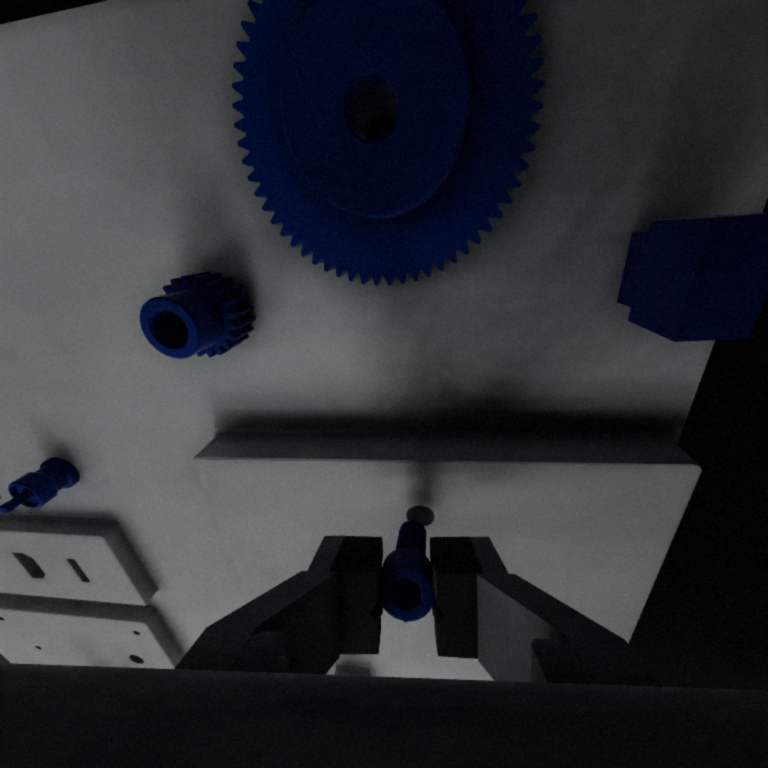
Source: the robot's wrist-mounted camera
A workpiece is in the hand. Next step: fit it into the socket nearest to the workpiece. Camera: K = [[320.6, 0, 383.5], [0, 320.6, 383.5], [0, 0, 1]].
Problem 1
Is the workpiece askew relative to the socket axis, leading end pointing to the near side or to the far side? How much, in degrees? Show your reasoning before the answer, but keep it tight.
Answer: If it were straight, the workpiece would be seen about 50° from end-on
It's seen about 27° from end-on
Its rear end leans 50 - 27 = 23° to the near side, so its leading end points to the far side
Answer: Far side, 23°
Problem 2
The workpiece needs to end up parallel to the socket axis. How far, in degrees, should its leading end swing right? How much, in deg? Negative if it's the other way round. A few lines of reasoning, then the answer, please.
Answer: Leading end at (412, 532)
20 mm back along its center line: (408, 572)
If it were straight, that would be at (409, 599)
The difference has a component of 2.3 px left
At about 4.04 px/mm, that's 2.3 / 4.04 = 0.6 mm
Its rear end leans asin(0.6 / 20) = 2° that way, so its leading end points right
Answer: -2
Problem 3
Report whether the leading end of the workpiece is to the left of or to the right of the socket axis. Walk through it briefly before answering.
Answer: Leading end at (412, 532), socket at (420, 516)
Gap along the axis ≈ 6.5 mm
Pushed straight in, it lands at (413, 515)
Its miss has a component of 6.8 px left
Scale that way ≈ 3.09 px/mm
Offset = 6.8 / 3.09 = 2.2 mm
Answer: Left
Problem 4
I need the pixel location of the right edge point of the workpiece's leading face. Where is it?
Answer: (426, 533)
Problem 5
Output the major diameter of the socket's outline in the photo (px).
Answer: 28 px
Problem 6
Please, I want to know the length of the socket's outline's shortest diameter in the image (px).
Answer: 20 px
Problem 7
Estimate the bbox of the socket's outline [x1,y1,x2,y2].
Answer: [406, 506, 434, 526]
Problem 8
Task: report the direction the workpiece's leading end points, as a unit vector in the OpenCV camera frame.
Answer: [0.15, -0.03, 0.99]
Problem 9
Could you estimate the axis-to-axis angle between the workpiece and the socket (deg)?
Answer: 23°
